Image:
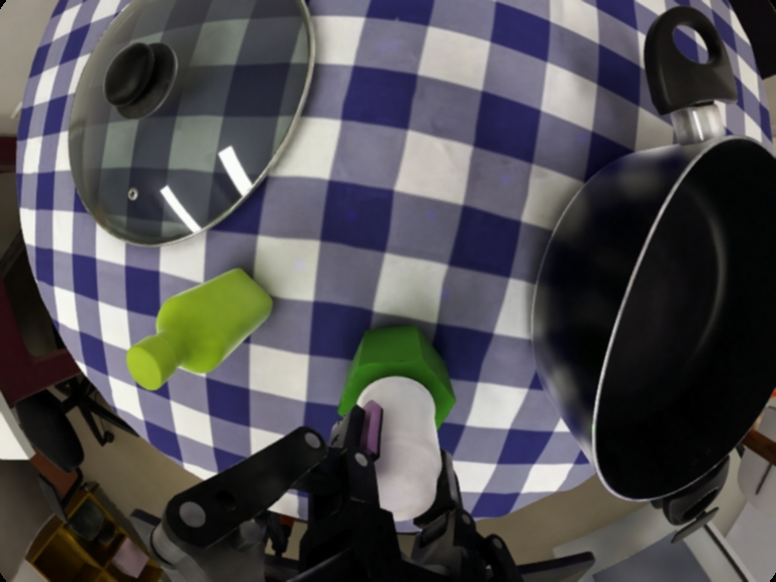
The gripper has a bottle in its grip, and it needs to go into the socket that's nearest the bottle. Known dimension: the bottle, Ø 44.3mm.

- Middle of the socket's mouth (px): [396, 408]
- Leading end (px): [395, 411]
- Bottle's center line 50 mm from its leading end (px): [396, 468]
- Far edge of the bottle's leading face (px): [395, 442]
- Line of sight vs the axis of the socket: 35°
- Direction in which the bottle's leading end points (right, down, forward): [0.01, -0.18, 0.98]
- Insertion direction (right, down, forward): [0.02, -0.25, 0.97]
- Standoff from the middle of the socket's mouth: 0.6 cm
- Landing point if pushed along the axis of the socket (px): [395, 405]
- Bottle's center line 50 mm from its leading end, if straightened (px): [395, 474]

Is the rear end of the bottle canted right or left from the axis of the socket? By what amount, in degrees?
0°

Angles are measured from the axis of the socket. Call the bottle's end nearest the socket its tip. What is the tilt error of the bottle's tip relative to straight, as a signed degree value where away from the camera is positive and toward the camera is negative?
+4°

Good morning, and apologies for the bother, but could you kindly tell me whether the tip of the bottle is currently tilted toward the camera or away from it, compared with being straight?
Away

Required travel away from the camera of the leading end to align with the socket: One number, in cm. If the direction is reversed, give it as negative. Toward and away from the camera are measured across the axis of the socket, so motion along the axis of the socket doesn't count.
0.2
